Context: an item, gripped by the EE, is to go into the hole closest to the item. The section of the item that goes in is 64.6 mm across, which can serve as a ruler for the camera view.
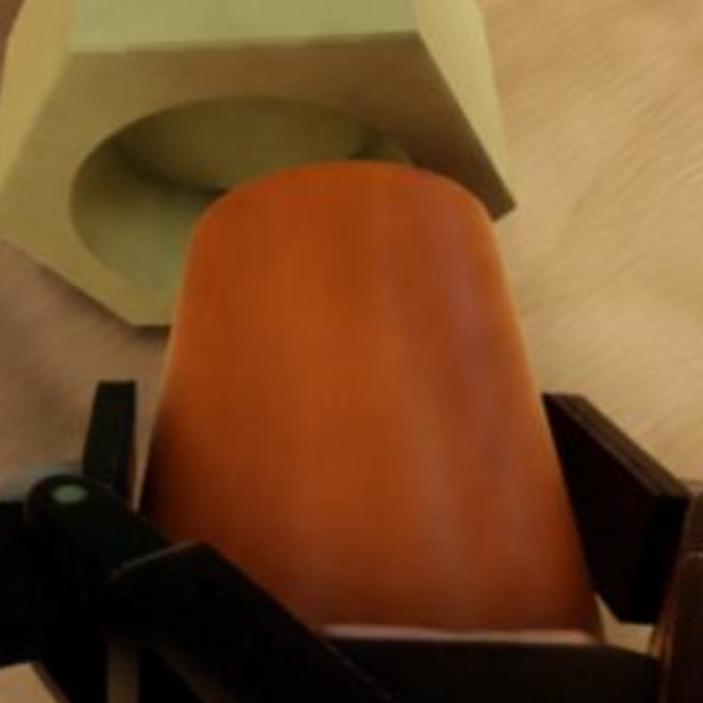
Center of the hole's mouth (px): (241, 216)
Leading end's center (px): (335, 233)
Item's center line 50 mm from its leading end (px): (343, 488)
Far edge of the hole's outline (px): (251, 301)
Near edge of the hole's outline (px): (226, 96)
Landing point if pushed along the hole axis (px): (333, 209)
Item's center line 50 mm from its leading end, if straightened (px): (353, 481)
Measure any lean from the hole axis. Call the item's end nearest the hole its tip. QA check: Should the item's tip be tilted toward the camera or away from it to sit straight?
The tip should be tilted 5° away from the camera.
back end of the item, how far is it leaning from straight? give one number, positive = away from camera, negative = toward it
+5°
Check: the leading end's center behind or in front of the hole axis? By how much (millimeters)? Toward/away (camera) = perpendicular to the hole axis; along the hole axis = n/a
In front, 1 mm
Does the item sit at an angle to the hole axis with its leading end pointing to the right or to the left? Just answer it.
Right
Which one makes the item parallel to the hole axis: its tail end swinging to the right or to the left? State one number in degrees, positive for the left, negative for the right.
-2
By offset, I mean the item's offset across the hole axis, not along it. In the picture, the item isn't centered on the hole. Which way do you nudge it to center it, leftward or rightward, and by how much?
Leftward, 18 mm
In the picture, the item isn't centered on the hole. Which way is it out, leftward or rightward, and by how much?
Rightward, 18 mm
